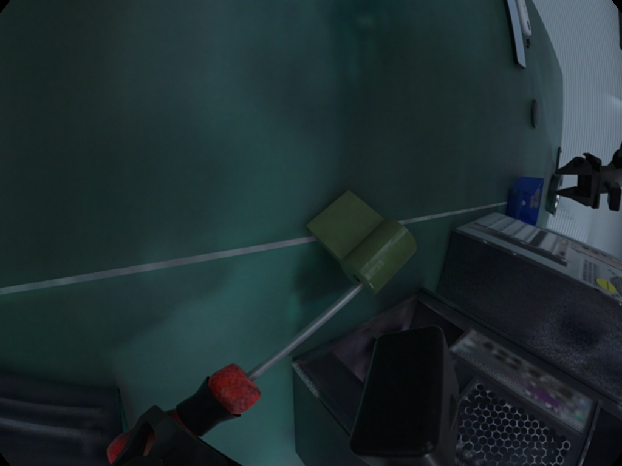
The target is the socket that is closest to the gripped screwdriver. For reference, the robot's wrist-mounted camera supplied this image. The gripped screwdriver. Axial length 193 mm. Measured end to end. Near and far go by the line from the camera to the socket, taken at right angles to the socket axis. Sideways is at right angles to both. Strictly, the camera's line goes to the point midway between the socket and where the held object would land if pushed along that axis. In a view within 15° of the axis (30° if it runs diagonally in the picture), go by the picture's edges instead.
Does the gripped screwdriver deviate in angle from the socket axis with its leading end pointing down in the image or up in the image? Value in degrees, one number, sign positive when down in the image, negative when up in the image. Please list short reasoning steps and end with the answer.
Leading end at (360, 284)
50 mm back along its center line: (300, 337)
If it were straight, that would be at (301, 339)
The difference has a component of 2.1 px up in the image
At about 1.7 px/mm, that's 2.1 / 1.7 = 1.2 mm
Its back end leans asin(1.2 / 50) = 1° that way, so its leading end points down in the image
So: 1

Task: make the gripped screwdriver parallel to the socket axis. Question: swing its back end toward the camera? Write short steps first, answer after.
If it were straight, the gripped screwdriver would be seen about 76° from end-on
It's seen about 65° from end-on
Its back end leans 76 - 65 = 11° toward the camera, so its leading end points away from the camera
So: no

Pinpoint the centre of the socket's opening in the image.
(356, 278)

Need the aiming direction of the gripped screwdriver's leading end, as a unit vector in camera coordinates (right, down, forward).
[0.74, -0.54, 0.40]

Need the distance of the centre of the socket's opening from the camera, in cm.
16.8 cm

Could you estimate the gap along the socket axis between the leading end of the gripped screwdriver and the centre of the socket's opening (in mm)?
1.0 mm

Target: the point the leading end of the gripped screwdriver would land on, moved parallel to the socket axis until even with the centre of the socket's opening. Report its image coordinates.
(362, 283)
